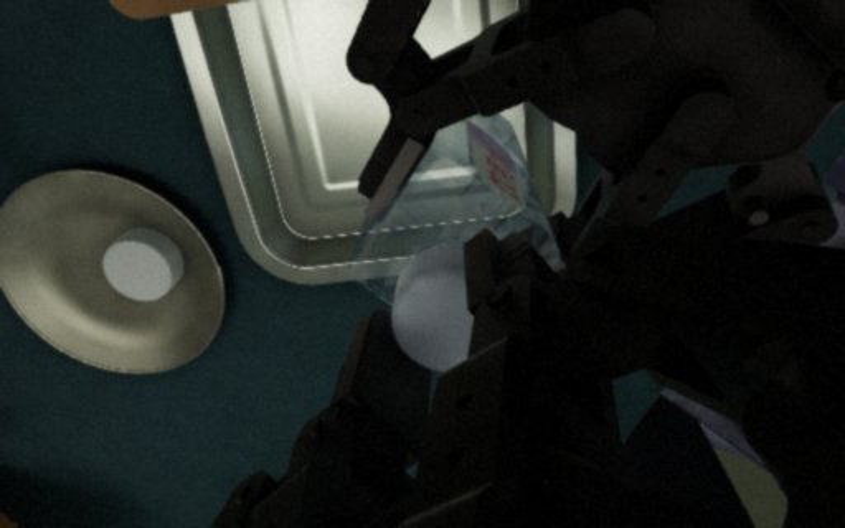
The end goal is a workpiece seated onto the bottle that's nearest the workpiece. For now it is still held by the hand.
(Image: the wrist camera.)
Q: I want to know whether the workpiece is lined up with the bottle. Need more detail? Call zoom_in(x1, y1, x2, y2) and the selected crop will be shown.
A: zoom_in(330, 110, 600, 380)
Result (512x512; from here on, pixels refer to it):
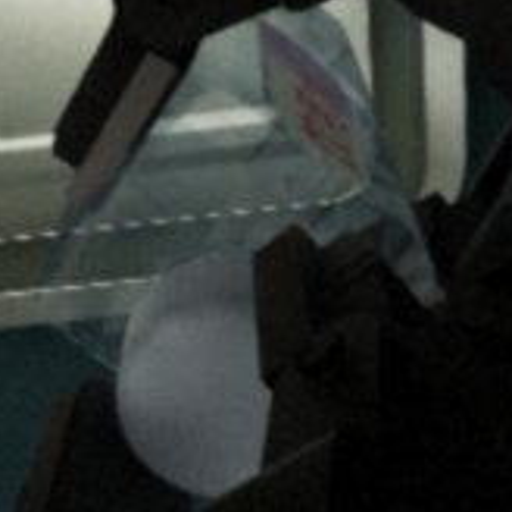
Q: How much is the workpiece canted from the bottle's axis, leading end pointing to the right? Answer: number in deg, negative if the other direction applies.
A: 0
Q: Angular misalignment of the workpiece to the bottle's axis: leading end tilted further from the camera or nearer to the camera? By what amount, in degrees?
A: Further, 4°
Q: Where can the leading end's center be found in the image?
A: (228, 351)
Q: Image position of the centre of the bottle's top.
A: (230, 309)
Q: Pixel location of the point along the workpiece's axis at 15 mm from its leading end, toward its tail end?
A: (227, 403)
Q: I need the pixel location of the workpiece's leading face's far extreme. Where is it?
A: (228, 443)
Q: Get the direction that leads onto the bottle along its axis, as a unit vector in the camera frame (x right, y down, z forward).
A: [0.05, -0.46, 0.89]
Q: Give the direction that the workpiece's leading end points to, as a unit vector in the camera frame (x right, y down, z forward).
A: [0.05, -0.39, 0.92]
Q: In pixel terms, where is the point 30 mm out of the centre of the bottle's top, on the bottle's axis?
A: (230, 422)
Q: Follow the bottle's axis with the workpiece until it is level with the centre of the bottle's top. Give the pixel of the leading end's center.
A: (228, 308)
